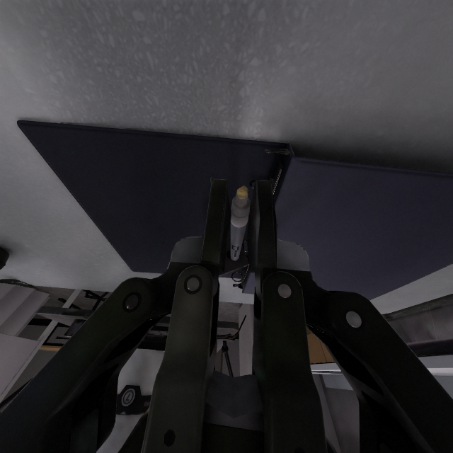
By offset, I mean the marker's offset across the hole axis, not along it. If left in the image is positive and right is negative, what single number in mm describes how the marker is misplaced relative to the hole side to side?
-4 mm
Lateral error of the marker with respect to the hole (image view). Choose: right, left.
Right
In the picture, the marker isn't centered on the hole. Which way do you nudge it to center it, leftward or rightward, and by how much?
Leftward, 4 mm
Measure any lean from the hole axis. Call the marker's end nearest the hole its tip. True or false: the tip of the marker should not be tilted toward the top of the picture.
False
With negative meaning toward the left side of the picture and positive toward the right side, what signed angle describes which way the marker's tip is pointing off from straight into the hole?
+5°
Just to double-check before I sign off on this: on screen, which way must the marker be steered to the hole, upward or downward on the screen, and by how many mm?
Upward, 3 mm
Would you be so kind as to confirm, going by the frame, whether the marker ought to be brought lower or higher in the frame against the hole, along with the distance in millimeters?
Higher, 3 mm
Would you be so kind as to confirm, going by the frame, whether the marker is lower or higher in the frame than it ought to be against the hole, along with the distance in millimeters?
Lower, 3 mm
